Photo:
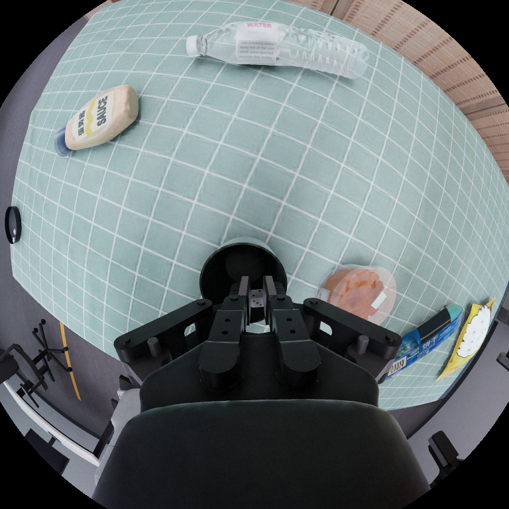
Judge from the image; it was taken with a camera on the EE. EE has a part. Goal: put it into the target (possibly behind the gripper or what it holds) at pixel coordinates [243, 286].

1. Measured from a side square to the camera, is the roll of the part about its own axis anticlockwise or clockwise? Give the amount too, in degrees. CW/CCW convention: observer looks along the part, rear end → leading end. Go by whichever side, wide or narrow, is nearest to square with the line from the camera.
Anticlockwise, 3°
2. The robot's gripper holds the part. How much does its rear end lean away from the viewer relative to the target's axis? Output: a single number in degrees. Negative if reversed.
17
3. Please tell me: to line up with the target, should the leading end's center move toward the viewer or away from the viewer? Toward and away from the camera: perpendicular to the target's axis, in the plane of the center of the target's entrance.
Toward
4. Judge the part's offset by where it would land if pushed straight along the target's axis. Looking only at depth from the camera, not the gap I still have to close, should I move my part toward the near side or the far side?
Toward the near side.
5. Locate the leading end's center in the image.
[257, 293]
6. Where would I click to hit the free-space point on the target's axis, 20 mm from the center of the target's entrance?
[242, 296]
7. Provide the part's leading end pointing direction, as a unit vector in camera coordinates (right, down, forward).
[-0.01, -0.51, 0.86]
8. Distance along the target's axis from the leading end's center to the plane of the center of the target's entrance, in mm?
4.7 mm
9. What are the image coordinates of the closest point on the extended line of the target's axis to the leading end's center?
[242, 288]
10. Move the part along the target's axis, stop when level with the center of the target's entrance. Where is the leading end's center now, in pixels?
[256, 291]
